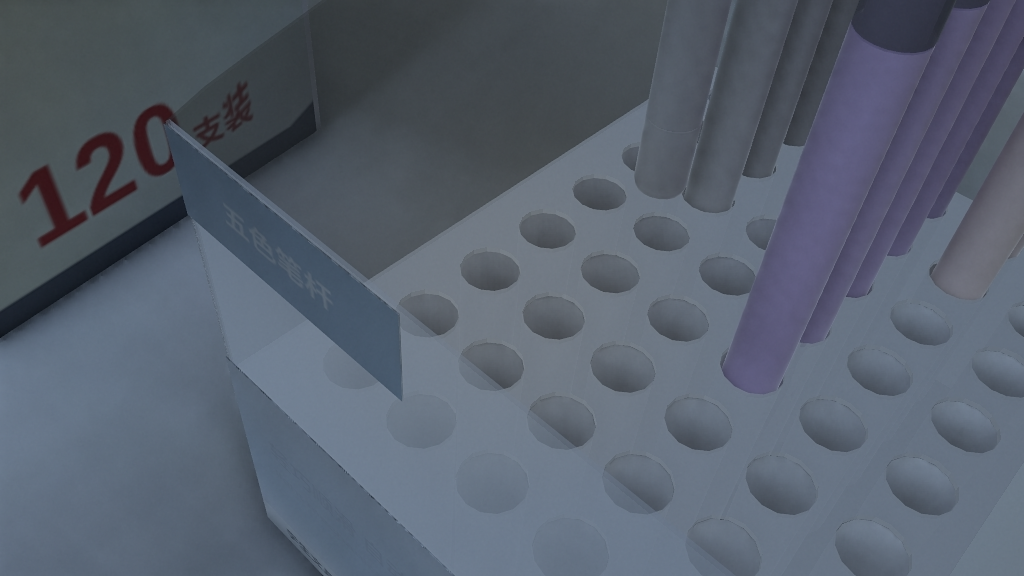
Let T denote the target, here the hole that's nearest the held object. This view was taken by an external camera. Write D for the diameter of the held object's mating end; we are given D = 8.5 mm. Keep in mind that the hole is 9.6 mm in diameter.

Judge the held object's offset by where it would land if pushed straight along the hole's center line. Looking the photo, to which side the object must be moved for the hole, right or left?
Right

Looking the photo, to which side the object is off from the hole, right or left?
Left

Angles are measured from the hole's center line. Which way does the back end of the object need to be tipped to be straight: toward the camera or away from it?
The back end needs to be tipped toward the camera.
